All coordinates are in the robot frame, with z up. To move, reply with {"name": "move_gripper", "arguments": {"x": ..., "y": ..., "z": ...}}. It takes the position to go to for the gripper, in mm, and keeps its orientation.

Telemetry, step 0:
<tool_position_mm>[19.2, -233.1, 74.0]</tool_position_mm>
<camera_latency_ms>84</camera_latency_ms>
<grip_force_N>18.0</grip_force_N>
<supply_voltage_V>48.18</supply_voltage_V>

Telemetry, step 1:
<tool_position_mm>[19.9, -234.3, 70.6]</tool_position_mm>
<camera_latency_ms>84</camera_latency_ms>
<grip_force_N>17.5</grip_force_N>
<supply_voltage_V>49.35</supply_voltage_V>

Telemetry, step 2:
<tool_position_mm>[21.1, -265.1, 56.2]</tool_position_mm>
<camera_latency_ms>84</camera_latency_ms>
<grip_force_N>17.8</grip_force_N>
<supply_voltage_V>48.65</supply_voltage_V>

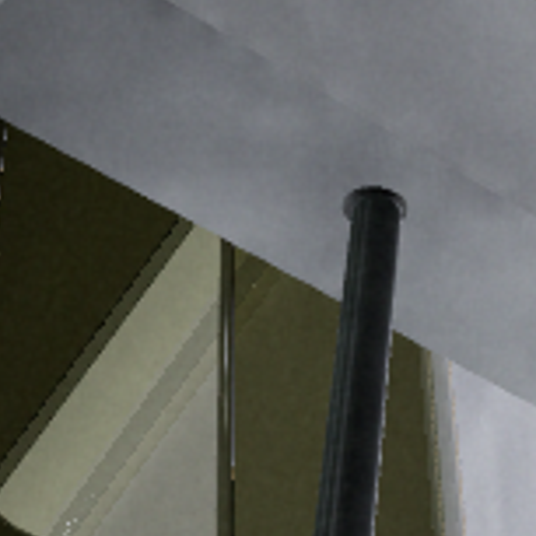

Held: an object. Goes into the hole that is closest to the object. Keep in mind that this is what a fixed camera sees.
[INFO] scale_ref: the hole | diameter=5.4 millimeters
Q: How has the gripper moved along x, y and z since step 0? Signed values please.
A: [1.9, -32.0, -17.8]
